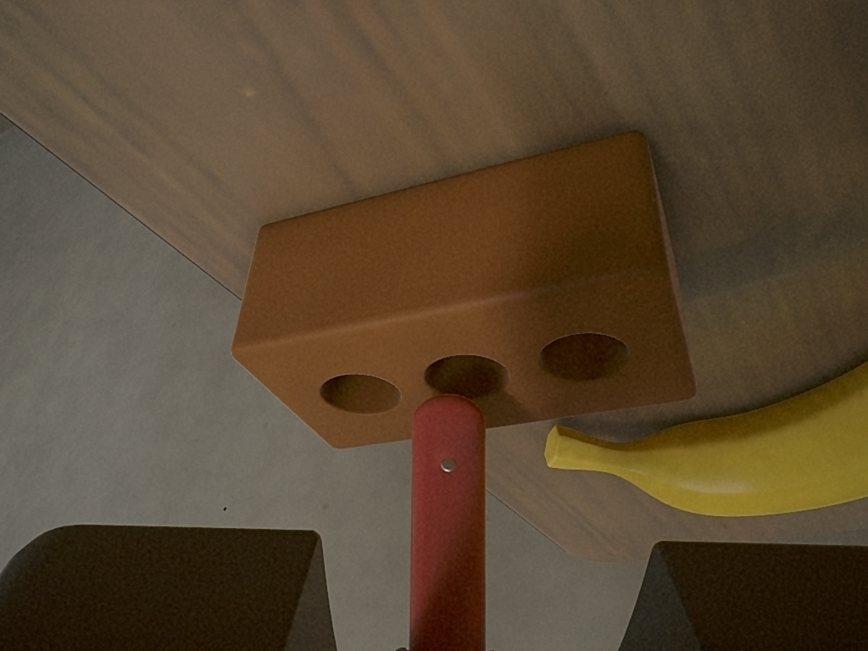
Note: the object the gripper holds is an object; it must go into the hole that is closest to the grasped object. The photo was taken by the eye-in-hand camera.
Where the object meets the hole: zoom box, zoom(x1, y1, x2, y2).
zoom(250, 221, 680, 651)
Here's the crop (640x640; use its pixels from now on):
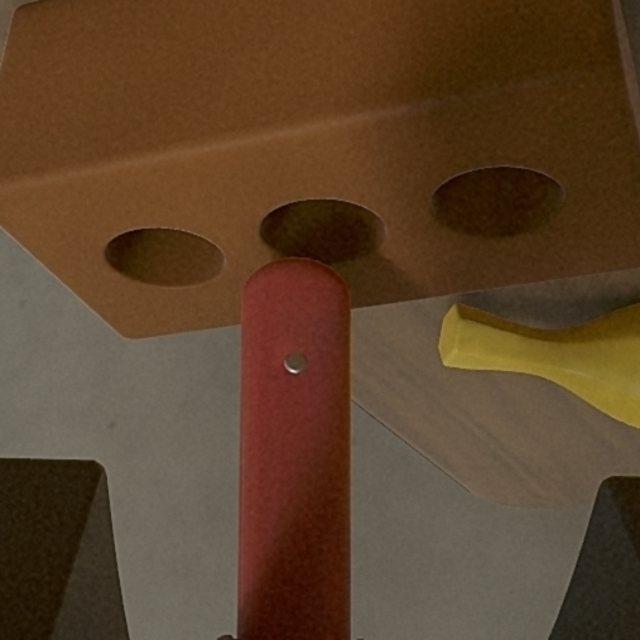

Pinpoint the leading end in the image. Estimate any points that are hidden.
(296, 266)

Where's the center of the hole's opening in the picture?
(323, 233)

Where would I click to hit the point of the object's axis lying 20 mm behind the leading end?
(295, 389)

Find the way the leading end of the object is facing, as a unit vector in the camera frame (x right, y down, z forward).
[0.02, -0.86, 0.52]

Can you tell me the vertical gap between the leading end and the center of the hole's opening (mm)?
6.0

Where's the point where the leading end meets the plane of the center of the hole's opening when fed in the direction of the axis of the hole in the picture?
(297, 233)

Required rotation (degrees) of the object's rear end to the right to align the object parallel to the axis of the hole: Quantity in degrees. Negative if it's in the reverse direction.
-1

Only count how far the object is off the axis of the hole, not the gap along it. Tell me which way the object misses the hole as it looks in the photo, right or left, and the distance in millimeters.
Left, 4.1 millimeters

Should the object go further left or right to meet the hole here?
right

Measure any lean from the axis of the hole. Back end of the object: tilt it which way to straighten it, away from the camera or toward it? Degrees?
Toward the camera, 4°

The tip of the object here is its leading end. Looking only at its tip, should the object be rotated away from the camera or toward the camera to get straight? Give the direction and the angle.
Away from the camera, 4°

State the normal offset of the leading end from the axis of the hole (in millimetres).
4.1
